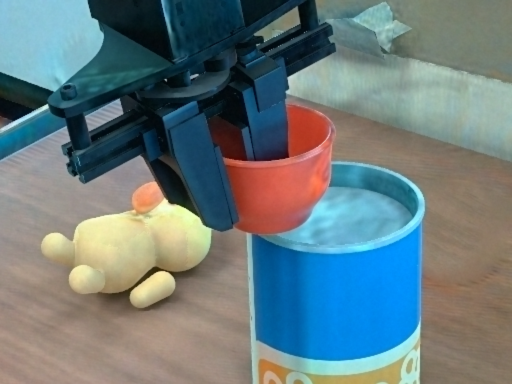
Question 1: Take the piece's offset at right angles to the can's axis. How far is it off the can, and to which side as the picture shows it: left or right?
22.5 mm to the left

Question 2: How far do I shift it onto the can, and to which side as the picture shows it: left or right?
22.5 mm to the right

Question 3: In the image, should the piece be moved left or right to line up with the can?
Right

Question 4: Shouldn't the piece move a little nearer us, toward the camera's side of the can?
No

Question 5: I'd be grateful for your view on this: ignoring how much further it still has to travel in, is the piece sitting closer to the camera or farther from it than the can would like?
closer
